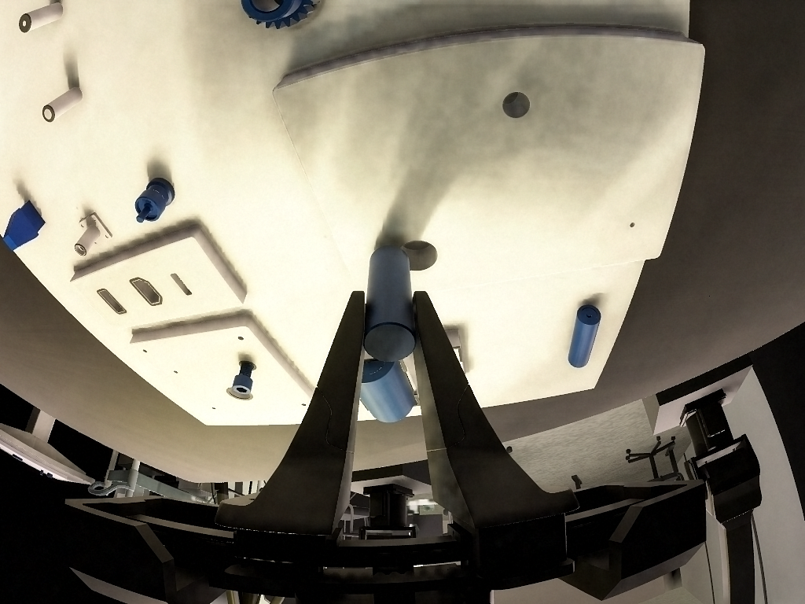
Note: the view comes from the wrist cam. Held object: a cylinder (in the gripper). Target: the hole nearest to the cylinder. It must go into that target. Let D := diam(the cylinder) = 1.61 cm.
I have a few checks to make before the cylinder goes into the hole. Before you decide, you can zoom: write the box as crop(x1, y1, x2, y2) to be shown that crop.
crop(270, 220, 460, 410)
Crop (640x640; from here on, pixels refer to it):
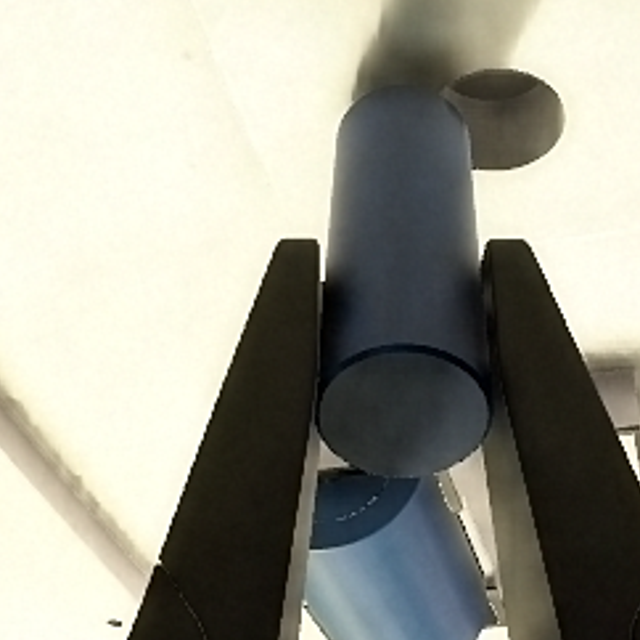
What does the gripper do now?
Swing the cylinder's tail end 13° farther from the camera, pivoting on its leading end. Shift the cylinder 12 mm right. Then push it straight in.
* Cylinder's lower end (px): (402,142)
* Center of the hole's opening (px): (497,122)
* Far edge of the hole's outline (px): (496,171)
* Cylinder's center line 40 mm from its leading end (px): (403,352)
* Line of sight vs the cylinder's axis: 30°
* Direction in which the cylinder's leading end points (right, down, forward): [-0.03, -0.58, 0.81]
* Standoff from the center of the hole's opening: 4 mm
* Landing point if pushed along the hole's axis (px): (403,121)
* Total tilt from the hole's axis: 13°
